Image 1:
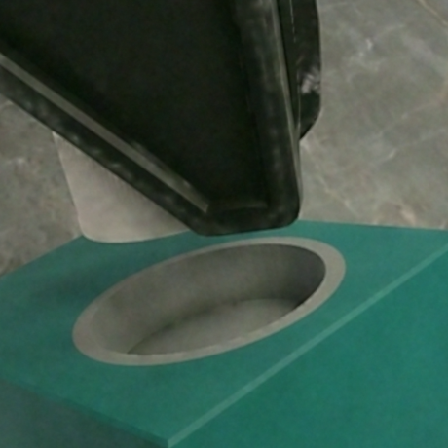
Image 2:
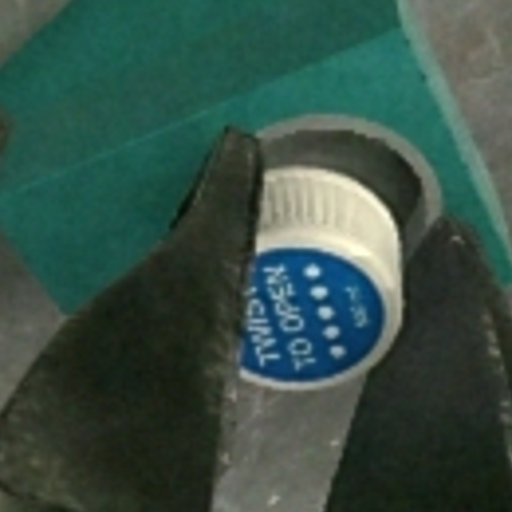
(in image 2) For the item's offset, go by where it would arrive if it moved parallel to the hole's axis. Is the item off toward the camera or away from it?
toward
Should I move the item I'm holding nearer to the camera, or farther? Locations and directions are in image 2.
I should move it farther.
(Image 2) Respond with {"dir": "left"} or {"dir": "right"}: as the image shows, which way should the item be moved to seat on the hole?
{"dir": "right"}
